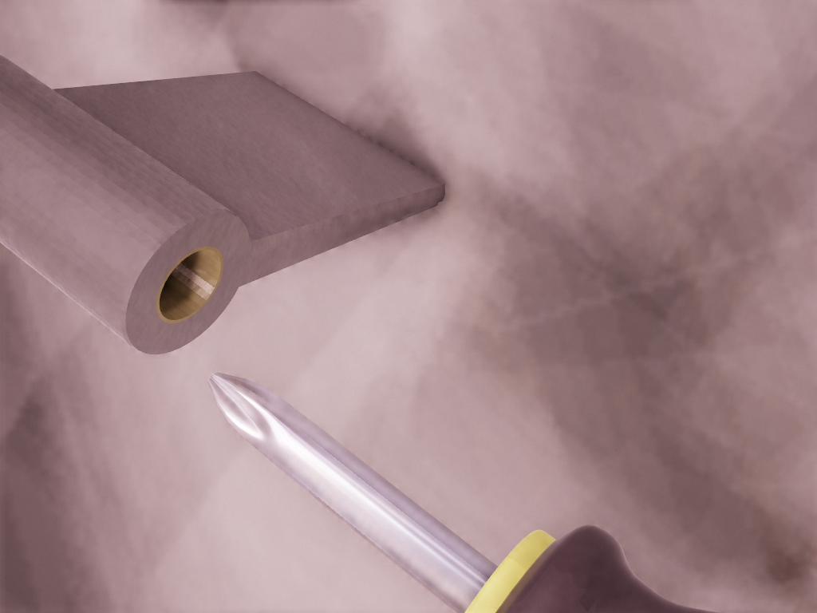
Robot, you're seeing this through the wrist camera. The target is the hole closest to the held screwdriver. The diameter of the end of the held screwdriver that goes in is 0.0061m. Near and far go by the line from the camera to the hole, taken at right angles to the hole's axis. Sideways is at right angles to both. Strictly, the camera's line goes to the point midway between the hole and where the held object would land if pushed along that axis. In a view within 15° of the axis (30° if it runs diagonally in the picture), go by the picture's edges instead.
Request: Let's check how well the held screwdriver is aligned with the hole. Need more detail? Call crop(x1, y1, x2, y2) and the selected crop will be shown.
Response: crop(80, 170, 450, 540)
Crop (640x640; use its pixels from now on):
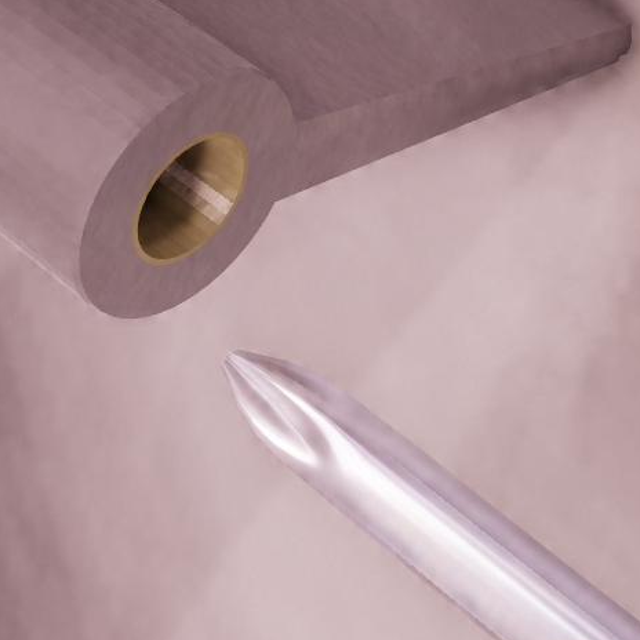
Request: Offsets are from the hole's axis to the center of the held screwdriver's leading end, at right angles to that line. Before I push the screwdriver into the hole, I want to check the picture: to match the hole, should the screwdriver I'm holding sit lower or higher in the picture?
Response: higher
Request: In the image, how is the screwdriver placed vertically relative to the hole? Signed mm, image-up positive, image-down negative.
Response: -7 mm
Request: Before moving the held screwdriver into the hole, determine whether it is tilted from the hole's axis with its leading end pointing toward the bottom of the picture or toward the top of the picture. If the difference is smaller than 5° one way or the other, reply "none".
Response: none
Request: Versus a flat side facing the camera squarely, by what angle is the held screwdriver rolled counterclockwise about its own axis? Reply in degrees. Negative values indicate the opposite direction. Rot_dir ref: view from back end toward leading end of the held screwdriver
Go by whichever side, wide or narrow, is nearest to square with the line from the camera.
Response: 27
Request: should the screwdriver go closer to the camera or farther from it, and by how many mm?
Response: closer to the camera, 7 mm
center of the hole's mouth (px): (192, 198)
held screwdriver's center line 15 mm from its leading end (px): (398, 494)
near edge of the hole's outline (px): (161, 172)
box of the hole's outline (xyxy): [137, 137, 243, 259]
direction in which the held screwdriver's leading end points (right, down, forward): [-0.76, -0.53, 0.37]
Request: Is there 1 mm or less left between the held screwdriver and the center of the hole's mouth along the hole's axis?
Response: no
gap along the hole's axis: 5 mm
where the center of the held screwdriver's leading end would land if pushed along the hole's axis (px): (176, 316)
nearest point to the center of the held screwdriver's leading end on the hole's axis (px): (249, 240)
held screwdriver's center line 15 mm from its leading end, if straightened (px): (401, 490)
